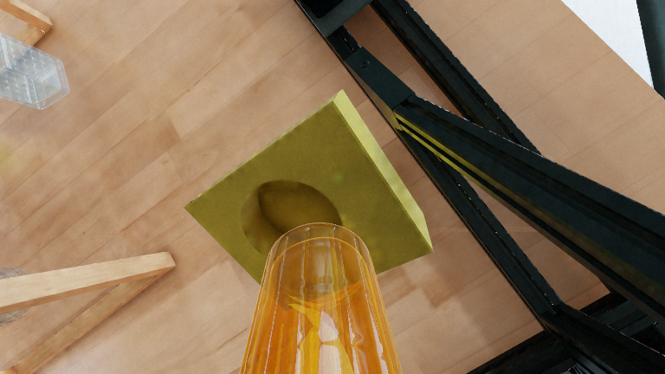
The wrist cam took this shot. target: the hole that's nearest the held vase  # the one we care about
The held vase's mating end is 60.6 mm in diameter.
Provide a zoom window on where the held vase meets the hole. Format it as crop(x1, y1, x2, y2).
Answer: crop(170, 100, 440, 370)
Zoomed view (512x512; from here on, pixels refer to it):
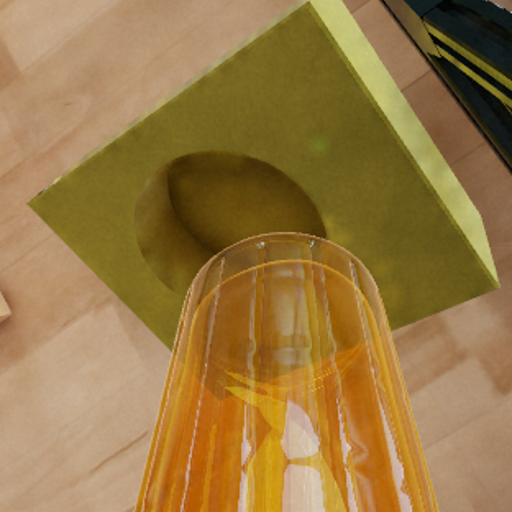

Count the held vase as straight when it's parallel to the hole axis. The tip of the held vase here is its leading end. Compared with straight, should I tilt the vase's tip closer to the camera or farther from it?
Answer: Closer to the camera.

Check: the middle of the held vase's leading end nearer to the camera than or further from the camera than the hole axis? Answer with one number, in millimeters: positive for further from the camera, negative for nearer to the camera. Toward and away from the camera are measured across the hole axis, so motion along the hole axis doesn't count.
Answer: 13

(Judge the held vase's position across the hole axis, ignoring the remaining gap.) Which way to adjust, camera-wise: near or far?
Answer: Near.

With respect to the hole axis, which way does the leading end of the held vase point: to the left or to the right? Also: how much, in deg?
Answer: left, 11°

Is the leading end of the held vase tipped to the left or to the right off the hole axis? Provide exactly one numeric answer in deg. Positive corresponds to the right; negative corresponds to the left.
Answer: -11

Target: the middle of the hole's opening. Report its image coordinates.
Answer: (229, 241)

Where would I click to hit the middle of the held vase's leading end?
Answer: (283, 308)

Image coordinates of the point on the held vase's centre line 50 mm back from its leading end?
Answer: (286, 461)

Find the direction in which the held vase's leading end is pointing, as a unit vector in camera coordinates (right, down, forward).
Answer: [-0.06, -0.44, 0.90]

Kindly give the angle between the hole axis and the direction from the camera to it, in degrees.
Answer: 39°

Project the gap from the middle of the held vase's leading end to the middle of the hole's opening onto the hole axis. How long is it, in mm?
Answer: 6 mm

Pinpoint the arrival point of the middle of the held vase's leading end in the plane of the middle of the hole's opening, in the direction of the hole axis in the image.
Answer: (287, 295)

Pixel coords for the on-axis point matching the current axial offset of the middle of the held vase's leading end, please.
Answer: (223, 253)
